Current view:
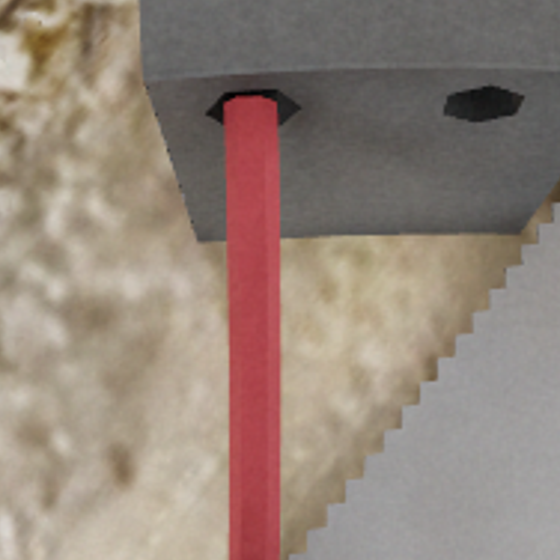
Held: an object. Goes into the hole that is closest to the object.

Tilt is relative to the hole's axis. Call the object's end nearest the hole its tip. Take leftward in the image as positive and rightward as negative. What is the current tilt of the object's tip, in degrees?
-3°
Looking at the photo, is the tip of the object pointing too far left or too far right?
It's pointing too far right.
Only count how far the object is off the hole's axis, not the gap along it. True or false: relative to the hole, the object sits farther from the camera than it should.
False
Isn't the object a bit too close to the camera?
Yes
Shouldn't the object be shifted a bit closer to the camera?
No
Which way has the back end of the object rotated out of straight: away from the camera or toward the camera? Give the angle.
Away from the camera, 11°
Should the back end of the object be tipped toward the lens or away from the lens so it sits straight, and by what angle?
Toward the lens, 11°
